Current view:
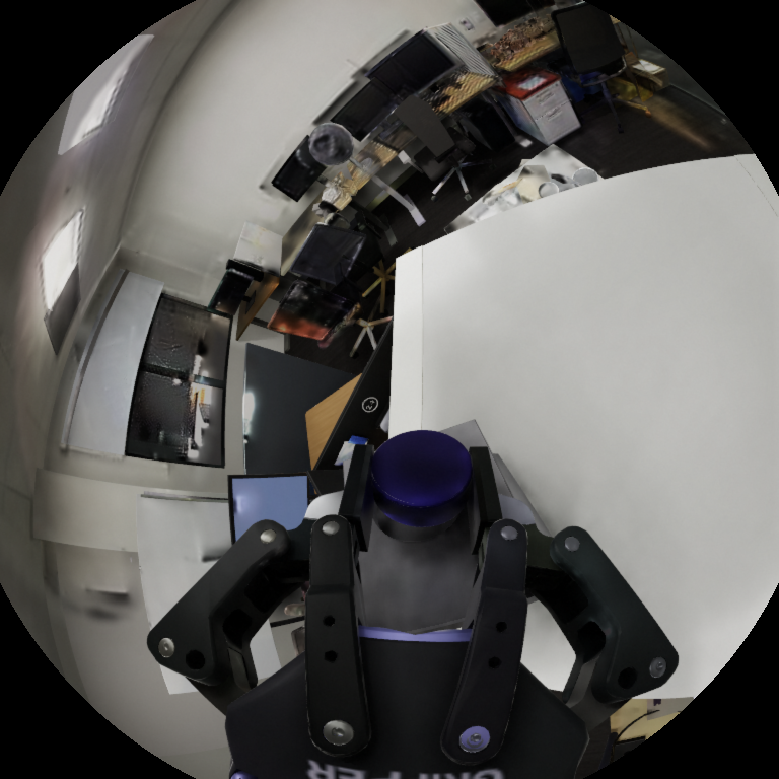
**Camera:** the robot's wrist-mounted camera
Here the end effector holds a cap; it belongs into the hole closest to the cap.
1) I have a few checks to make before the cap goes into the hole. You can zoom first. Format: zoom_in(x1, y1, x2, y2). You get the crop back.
zoom_in(340, 400, 520, 580)
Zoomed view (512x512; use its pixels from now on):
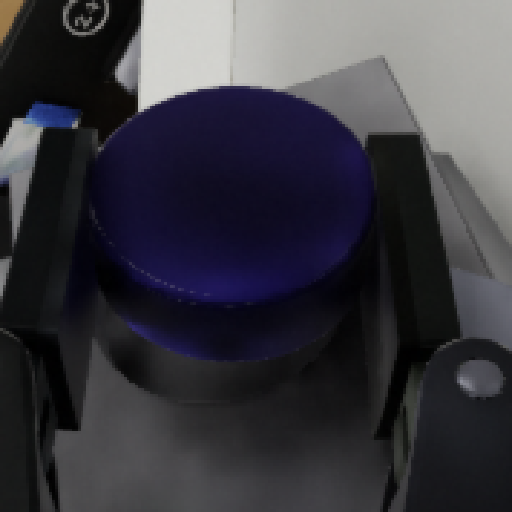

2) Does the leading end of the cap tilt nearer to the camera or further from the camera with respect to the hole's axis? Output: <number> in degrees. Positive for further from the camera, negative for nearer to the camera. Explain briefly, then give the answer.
Leading end at (231, 247)
10 mm back along its center line: (232, 206)
If it were straight, that would be at (217, 212)
The difference has a component of 0.6 px further from the camera
At about 5.78 px/mm, that's 0.6 / 5.78 = 0.1 mm
Its rear end leans asin(0.1 / 10) = 1° that way, so its leading end points nearer to the camera
=> -1
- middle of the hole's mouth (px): (216, 280)
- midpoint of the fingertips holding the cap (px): (231, 177)
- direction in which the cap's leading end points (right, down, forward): [0.06, 0.81, 0.59]
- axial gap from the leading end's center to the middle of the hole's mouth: 8.9 mm
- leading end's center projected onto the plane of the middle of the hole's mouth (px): (241, 274)
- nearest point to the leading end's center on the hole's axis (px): (203, 253)
